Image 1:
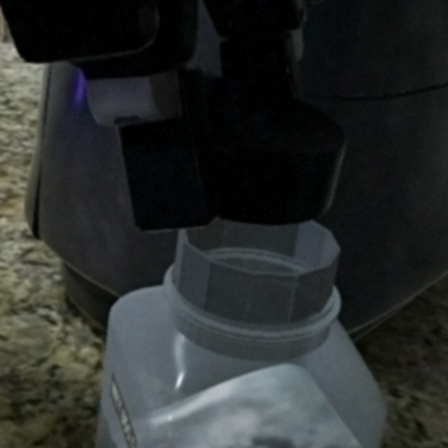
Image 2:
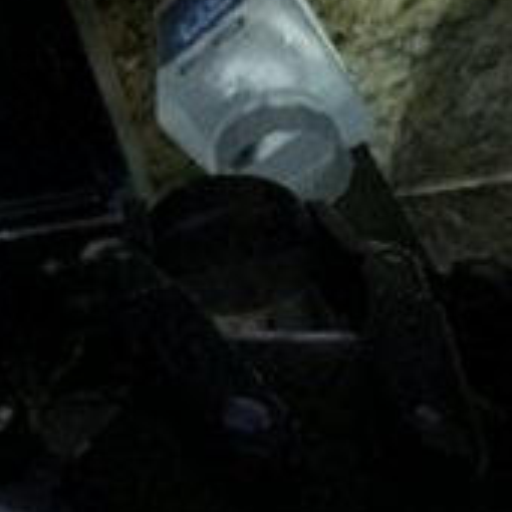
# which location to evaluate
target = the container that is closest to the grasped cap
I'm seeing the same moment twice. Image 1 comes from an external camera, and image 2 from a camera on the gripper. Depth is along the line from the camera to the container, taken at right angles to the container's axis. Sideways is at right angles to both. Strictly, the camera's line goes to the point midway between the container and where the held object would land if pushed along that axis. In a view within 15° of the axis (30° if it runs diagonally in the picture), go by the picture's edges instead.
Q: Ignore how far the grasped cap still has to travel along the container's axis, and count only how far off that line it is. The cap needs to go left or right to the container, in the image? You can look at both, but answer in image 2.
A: Right
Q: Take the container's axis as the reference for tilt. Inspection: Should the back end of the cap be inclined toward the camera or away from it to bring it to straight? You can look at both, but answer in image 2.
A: The back end should be inclined 5° toward the camera.
